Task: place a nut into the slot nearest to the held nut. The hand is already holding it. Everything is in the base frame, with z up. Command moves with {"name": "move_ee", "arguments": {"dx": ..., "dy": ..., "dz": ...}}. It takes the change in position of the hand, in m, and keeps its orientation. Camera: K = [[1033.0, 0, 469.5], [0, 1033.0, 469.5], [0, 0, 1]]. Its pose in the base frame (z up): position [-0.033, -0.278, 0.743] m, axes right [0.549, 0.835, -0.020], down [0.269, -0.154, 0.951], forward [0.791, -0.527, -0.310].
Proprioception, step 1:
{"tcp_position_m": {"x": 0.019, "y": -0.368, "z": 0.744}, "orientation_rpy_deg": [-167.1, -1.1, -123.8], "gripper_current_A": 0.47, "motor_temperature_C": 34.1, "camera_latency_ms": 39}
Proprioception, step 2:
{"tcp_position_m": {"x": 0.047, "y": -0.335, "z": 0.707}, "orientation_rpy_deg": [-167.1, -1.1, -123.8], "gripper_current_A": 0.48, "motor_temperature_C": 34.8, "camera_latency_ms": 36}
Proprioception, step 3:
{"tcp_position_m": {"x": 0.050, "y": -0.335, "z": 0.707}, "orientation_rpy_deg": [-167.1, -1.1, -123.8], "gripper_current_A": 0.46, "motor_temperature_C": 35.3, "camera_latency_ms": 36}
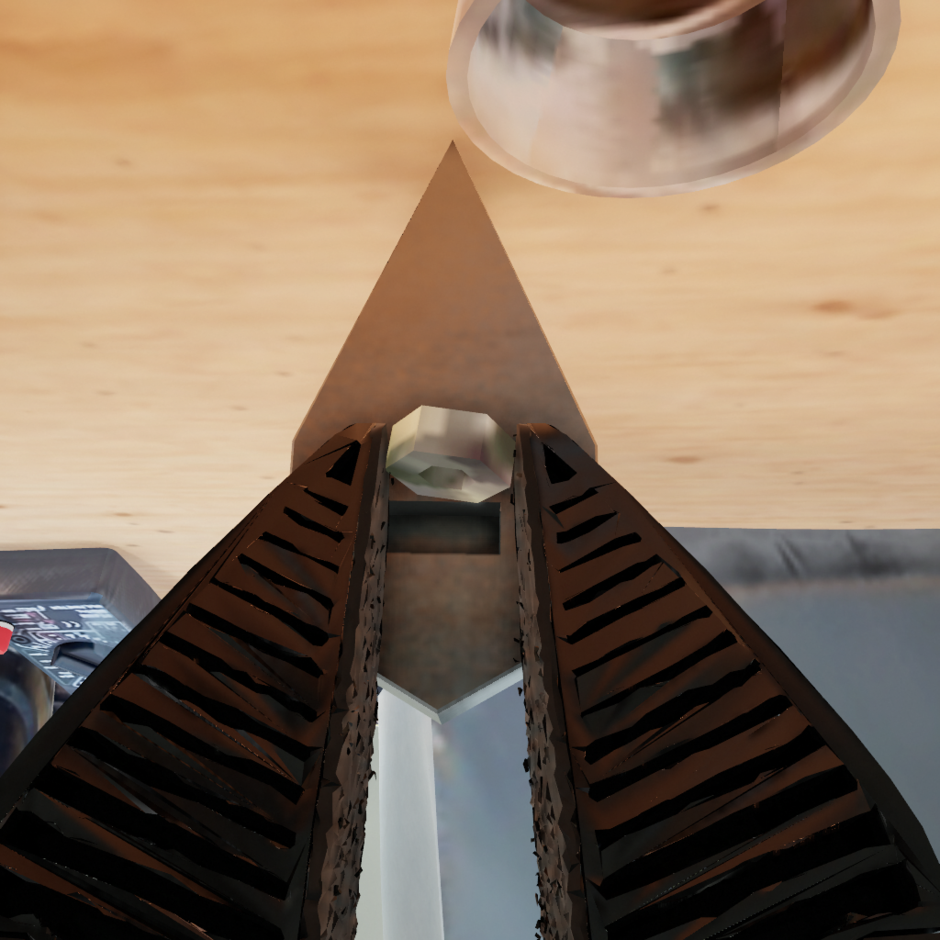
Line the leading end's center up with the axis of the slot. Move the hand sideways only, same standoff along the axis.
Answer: {"name": "move_ee", "arguments": {"dx": -0.001, "dy": -0.001, "dz": 0.000}}
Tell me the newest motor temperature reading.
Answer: 35.3 C
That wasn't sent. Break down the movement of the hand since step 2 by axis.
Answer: {"x": 0.003, "y": 0.000, "z": 0.000}
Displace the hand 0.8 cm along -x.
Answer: {"name": "move_ee", "arguments": {"dx": -0.008, "dy": 0.000, "dz": 0.000}}
